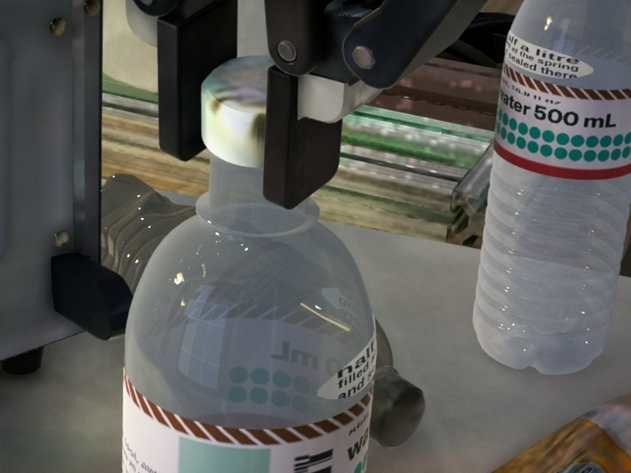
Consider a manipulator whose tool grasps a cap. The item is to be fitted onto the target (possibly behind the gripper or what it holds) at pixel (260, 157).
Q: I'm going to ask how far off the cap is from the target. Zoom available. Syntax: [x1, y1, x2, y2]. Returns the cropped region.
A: [150, 40, 360, 250]
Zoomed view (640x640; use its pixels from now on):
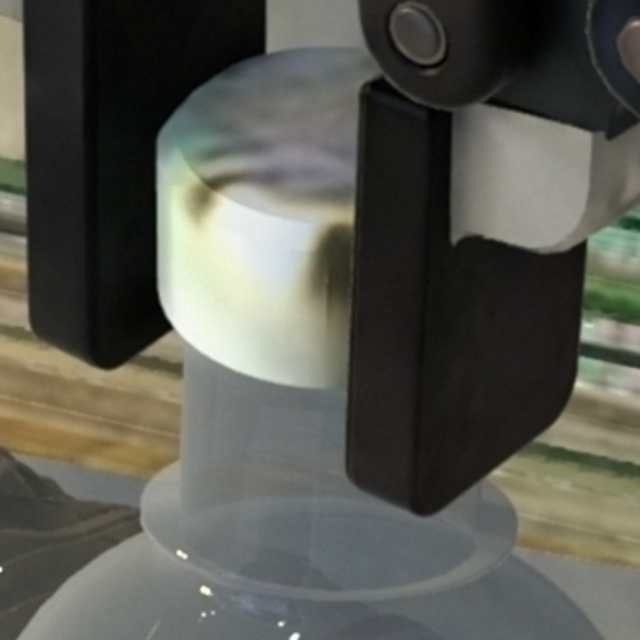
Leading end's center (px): (333, 283)
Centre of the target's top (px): (337, 357)
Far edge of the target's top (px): (340, 302)
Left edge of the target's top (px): (183, 349)
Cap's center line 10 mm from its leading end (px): (335, 177)
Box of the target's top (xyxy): [185, 302, 490, 416]
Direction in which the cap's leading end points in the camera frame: [-0.04, 0.77, 0.64]
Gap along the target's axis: 6.0 mm
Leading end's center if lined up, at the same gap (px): (341, 285)
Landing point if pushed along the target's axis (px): (329, 356)
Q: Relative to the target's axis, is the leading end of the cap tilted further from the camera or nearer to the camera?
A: Further
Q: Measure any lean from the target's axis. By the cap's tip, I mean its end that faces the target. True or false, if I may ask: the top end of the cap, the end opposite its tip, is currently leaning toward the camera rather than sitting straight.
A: True
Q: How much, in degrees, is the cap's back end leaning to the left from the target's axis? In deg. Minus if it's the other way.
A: 1
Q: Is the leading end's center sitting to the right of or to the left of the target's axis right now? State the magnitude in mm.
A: Left, 0.7 mm
